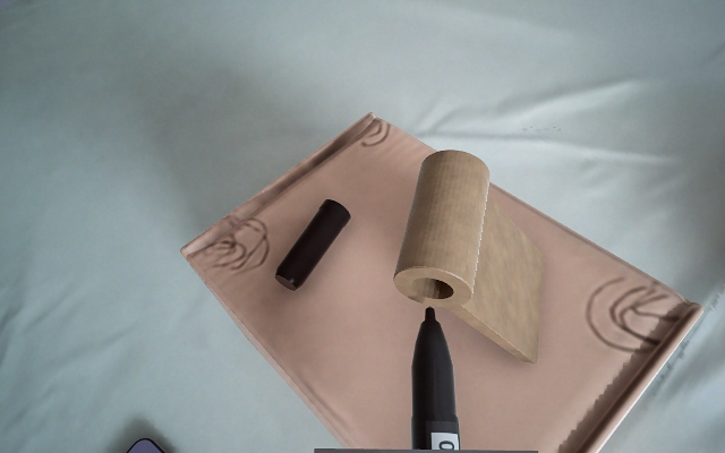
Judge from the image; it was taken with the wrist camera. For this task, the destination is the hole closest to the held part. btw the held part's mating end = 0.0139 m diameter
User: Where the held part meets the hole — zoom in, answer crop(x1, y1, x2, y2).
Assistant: crop(290, 243, 500, 453)
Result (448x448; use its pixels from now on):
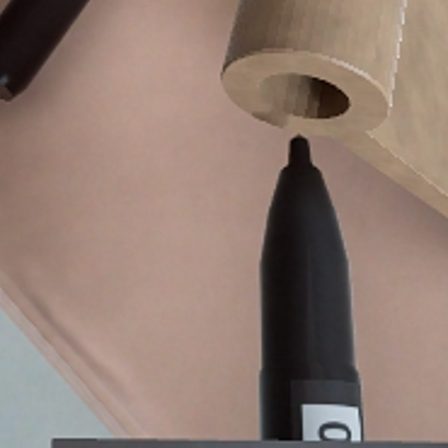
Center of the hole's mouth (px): (303, 96)
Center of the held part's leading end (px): (298, 133)
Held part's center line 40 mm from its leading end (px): (309, 390)
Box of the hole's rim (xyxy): [258, 73, 350, 119]
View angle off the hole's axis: 62.9°
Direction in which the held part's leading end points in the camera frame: [0.03, -0.86, 0.50]
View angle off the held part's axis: 68.6°
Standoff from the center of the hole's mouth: 3.3 mm
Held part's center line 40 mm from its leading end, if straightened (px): (250, 379)
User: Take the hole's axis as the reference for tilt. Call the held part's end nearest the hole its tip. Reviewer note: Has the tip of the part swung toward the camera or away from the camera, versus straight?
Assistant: The tip has swung 3.2° toward the camera.
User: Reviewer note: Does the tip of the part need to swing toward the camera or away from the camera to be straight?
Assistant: The tip needs to swing 3.2° away from the camera.
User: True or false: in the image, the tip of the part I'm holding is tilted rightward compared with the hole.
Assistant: False
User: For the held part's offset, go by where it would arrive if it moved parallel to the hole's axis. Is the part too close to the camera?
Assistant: No.
